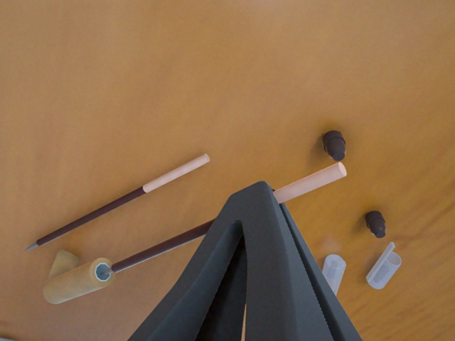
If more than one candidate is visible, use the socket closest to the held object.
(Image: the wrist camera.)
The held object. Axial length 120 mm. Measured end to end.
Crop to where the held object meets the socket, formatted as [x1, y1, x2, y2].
[60, 210, 160, 310]
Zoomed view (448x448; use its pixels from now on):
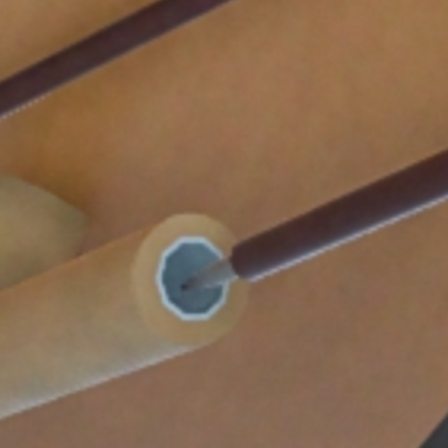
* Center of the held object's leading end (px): (181, 289)
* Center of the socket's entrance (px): (193, 278)
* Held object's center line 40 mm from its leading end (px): (428, 180)
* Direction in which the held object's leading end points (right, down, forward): [-0.72, 0.39, 0.58]
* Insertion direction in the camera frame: [-0.73, 0.37, 0.57]
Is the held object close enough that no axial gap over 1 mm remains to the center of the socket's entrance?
Yes
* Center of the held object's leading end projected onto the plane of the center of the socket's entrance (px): (178, 290)
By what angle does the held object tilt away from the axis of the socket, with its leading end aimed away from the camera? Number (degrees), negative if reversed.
0
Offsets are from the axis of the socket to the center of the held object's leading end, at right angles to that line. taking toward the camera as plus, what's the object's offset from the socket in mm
+2.1 mm
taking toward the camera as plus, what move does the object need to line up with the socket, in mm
-2.1 mm
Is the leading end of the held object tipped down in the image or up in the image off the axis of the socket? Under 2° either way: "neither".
neither
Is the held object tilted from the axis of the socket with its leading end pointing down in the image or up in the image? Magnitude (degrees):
Down, 1°
